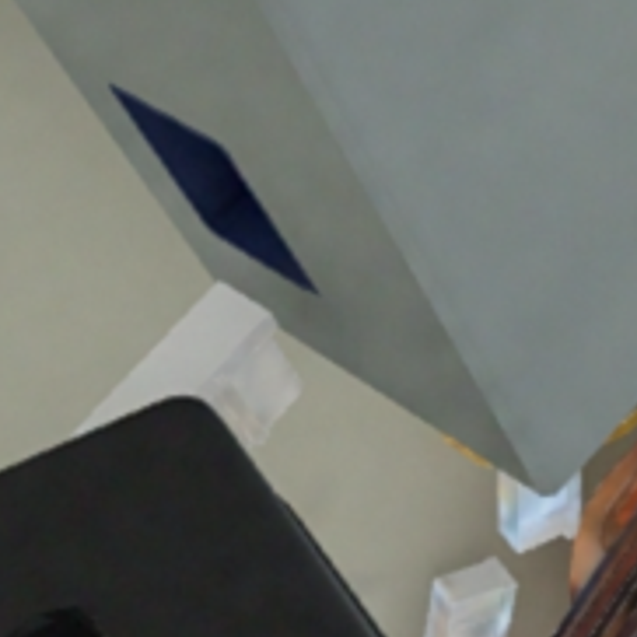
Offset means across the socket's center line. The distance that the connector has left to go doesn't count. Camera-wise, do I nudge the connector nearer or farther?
nearer

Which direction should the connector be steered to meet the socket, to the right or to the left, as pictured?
It should be steered to the left.

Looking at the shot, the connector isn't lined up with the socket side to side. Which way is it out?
Right
